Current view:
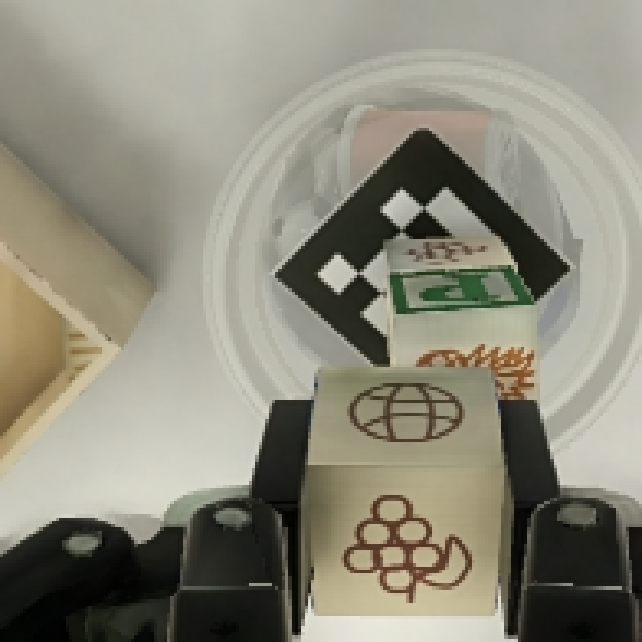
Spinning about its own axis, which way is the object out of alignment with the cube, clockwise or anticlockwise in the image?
It's out clockwise.
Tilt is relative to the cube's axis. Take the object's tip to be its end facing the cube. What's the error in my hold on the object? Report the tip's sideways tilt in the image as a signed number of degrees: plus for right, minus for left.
5°
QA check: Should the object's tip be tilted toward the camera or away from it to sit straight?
The tip should be tilted 7° away from the camera.
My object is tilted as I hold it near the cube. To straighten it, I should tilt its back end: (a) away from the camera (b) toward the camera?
b
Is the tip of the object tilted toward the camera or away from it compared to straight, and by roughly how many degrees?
Toward the camera, 7°
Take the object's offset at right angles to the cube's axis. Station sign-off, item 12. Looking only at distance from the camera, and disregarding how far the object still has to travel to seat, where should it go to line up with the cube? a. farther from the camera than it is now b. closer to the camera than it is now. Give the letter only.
a
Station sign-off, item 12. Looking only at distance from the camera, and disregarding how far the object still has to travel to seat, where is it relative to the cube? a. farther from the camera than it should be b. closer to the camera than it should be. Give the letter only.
b
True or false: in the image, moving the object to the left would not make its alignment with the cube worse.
False
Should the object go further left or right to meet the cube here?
right
